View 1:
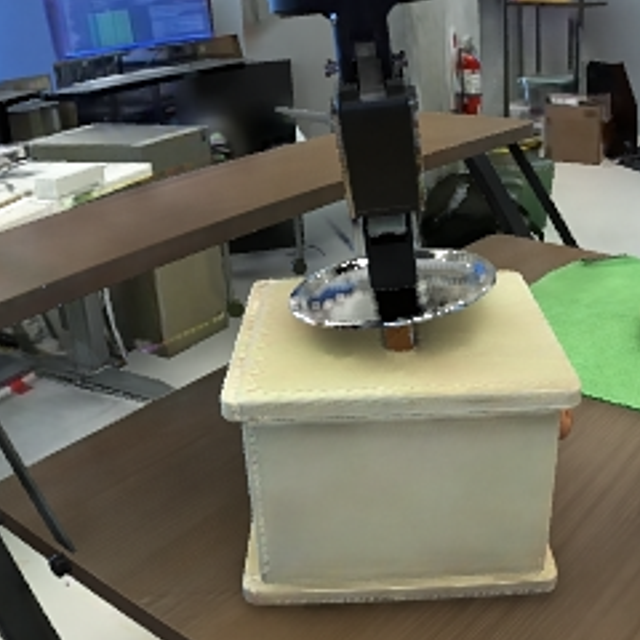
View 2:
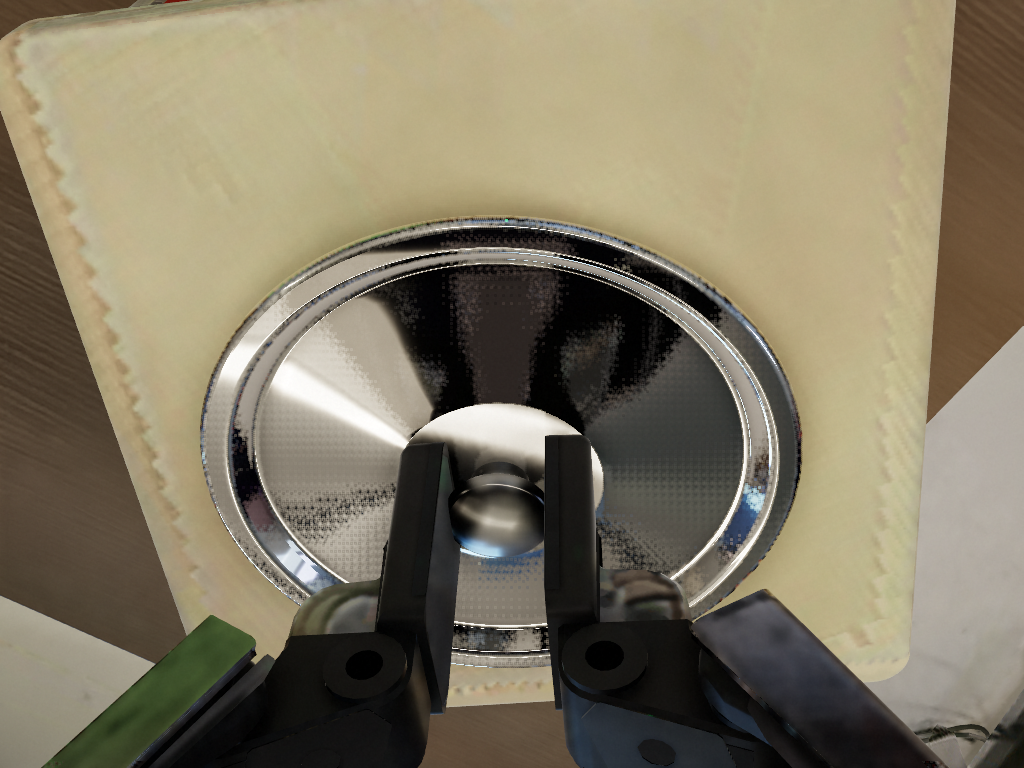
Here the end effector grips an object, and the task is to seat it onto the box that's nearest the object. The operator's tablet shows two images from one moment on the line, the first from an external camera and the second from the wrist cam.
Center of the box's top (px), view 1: (394, 324)
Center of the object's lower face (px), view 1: (392, 289)
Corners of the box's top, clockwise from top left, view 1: (253, 279), (519, 269), (586, 388), (217, 403)
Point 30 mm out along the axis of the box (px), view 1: (392, 265)
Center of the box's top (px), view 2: (509, 408)
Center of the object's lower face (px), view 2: (500, 465)
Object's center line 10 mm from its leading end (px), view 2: (498, 507)
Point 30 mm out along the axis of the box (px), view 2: (502, 510)
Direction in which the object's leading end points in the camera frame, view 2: [0.02, -0.62, 0.78]
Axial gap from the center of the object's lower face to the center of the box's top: 17 mm
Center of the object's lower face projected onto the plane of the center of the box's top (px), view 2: (505, 409)
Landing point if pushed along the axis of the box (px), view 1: (393, 323)
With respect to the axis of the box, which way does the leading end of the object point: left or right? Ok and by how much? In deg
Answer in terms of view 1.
Right, 7°
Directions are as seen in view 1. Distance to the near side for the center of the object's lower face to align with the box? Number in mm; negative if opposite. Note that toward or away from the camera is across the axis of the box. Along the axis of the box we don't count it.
1
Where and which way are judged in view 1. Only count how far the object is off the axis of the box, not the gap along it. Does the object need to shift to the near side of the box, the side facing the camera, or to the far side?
near
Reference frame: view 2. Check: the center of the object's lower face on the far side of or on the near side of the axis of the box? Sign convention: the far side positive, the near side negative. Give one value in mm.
0
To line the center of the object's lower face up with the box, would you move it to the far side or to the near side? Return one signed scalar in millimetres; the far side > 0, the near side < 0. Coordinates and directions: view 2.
0
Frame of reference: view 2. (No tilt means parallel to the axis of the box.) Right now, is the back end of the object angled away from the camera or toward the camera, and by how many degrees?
Away from the camera, 7 degrees
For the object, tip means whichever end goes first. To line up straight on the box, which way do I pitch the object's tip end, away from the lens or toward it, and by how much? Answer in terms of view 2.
Away from the lens, 7°
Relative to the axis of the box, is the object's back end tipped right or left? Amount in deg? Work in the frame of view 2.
Right, 1°
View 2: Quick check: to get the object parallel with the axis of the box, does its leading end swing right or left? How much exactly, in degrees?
Right, 1°
